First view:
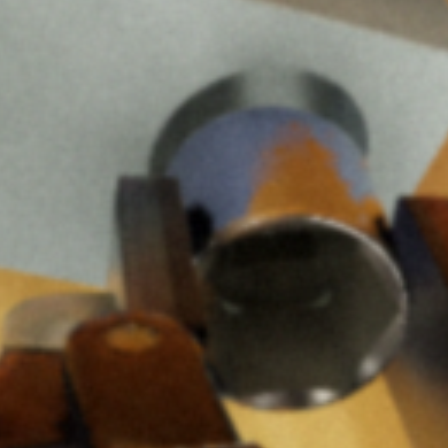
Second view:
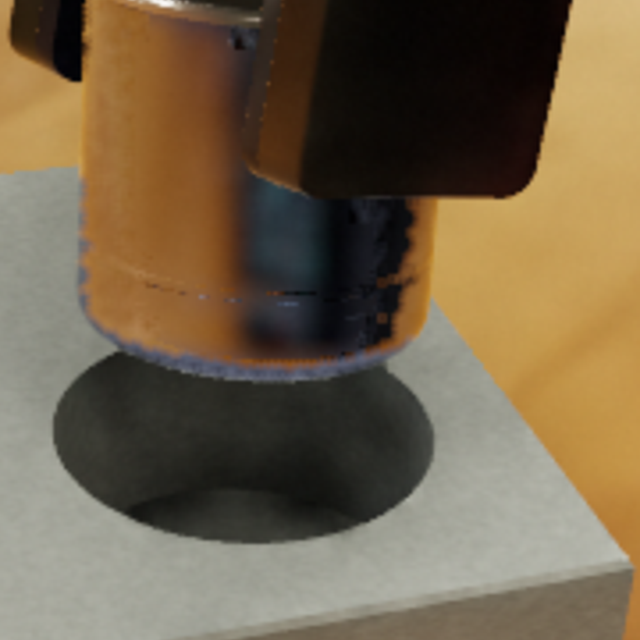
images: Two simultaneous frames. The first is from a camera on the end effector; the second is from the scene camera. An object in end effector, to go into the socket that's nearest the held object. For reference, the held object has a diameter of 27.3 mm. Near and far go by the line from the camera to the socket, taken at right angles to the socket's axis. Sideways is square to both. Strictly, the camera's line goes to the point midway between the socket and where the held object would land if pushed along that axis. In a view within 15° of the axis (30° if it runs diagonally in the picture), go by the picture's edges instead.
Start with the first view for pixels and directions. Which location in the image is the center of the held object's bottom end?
(264, 193)
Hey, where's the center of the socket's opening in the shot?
(259, 162)
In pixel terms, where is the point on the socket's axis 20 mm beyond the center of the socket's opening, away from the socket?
(296, 257)
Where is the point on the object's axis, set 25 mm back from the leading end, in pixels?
(287, 304)
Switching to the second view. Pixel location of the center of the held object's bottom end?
(251, 324)
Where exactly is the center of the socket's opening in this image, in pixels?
(244, 428)
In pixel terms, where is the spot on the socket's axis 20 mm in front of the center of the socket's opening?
(256, 205)
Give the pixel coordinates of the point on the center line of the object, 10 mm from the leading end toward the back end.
(258, 202)
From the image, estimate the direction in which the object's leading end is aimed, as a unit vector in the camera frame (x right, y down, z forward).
[-0.07, 0.94, 0.35]
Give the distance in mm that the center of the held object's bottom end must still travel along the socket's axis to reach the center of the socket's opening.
8.5 mm
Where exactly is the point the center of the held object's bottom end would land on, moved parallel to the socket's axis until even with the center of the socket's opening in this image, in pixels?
(246, 415)
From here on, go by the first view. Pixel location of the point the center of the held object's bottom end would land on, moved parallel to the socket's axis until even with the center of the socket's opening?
(249, 155)
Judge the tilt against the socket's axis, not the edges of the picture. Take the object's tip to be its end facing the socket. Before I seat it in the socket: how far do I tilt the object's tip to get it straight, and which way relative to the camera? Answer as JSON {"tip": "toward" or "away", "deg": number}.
{"tip": "toward", "deg": 10}
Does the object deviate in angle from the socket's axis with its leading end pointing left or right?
right
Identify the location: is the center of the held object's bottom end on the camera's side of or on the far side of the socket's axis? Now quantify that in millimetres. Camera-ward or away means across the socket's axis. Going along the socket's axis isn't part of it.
camera's side, 1.7 mm
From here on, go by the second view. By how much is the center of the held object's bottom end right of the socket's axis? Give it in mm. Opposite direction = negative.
0.1
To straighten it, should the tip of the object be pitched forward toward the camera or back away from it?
The tip should be pitched back away from the camera.
